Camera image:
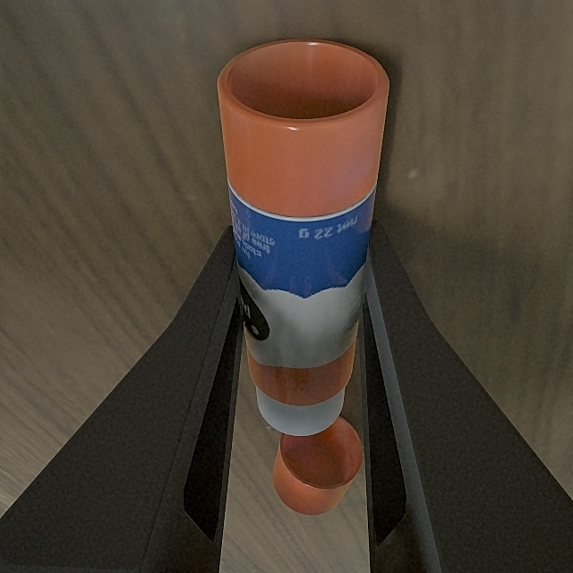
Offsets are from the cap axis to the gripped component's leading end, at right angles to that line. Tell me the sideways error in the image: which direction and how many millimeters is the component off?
Left, 11 mm
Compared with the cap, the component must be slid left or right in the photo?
Right
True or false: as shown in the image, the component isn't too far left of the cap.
False
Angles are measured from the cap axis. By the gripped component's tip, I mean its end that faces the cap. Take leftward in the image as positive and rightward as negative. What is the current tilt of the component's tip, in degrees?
-8.1°
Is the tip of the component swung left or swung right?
It's swung right.
